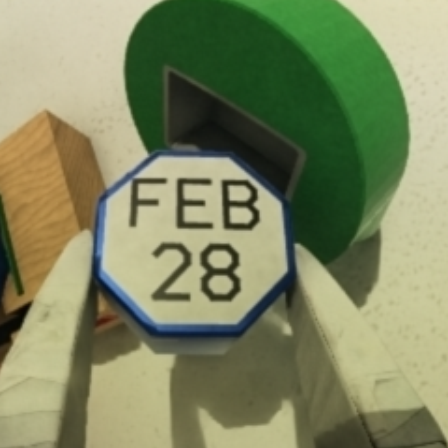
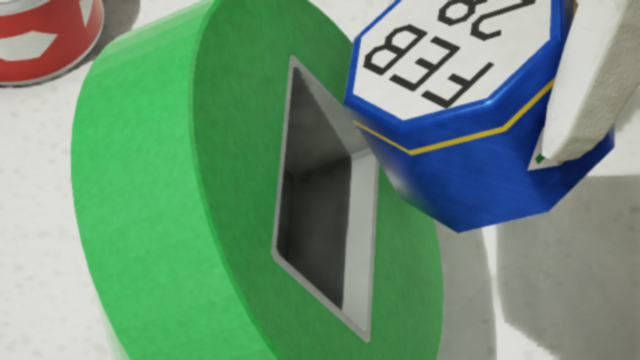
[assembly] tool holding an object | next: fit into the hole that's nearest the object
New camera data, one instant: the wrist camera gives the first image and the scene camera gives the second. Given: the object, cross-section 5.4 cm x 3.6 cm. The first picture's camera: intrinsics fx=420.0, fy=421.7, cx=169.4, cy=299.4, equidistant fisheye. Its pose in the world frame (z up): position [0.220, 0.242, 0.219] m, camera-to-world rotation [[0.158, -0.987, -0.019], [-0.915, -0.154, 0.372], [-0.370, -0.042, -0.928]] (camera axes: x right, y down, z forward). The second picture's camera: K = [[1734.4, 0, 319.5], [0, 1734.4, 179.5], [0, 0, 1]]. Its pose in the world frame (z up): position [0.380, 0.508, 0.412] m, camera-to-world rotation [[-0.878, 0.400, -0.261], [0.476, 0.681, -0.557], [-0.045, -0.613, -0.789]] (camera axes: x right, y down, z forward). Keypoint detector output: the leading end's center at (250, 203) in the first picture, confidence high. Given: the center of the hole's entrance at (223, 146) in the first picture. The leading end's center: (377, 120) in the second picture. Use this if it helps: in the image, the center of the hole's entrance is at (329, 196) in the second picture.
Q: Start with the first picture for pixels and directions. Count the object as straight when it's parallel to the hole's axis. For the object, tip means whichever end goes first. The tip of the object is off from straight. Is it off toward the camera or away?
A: toward
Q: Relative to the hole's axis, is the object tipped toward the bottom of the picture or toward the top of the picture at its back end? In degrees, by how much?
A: Down, 3 degrees
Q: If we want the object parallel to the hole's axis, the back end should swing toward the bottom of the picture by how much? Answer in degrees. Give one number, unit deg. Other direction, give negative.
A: -3
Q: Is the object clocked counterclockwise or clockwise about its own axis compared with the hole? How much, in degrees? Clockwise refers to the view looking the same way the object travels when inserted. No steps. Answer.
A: Clockwise, 7 degrees
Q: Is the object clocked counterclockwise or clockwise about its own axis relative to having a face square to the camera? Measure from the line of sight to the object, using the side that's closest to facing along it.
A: Counterclockwise
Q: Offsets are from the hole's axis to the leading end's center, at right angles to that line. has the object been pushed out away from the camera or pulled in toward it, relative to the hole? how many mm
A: pulled in toward the camera, 6.9 mm
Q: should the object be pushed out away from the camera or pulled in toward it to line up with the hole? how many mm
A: pushed out away from the camera, 6.9 mm
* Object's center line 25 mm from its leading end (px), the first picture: (196, 253)
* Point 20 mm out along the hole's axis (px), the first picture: (182, 175)
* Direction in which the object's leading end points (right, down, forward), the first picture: [0.71, -0.68, 0.18]
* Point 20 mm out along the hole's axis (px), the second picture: (402, 171)
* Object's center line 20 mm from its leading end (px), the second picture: (453, 100)
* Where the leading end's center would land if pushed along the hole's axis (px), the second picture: (341, 134)
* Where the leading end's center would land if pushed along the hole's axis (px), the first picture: (269, 187)
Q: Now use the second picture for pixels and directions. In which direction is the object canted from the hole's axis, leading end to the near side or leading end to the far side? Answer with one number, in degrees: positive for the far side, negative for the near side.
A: -5
